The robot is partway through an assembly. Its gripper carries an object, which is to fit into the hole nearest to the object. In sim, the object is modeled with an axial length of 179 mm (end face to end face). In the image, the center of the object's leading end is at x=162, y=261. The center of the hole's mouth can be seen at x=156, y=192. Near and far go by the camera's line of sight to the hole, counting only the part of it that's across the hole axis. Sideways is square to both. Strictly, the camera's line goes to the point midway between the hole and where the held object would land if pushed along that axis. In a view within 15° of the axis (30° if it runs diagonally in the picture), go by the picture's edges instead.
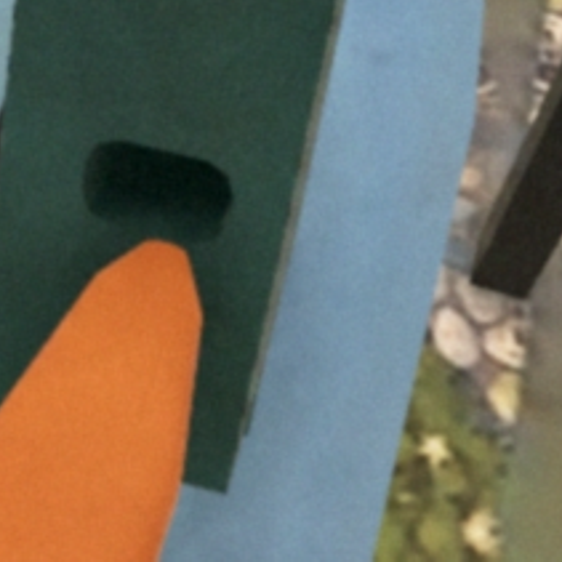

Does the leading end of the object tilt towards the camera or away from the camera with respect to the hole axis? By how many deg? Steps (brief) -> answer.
Leading end at x=162, y=261
30 mm back along its center line: x=75, y=481
If it were straight, that would be at x=77, y=455
The difference has a component of 25.6 px away from the camera
At about 9.12 px/mm, that's 25.6 / 9.12 = 2.8 mm
Its back end leans asin(2.8 / 30) = 5° that way, so its leading end points towards the camera
=> 5° towards

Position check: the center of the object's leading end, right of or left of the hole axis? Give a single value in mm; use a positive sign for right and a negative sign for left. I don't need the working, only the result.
3.6

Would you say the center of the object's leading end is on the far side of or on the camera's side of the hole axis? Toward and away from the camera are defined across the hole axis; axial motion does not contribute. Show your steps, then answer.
Leading end at x=162, y=261, hole at x=156, y=192
Gap along the axis ≈ 6.3 mm
Pushed straight in, it lands at x=176, y=230
Its miss has a component of 26.3 px away from the camera
Scale that way ≈ 7.91 px/mm
Offset = 26.3 / 7.91 = 3.3 mm
=> Far side

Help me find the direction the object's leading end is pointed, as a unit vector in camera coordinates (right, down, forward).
[0.16, -0.49, 0.86]
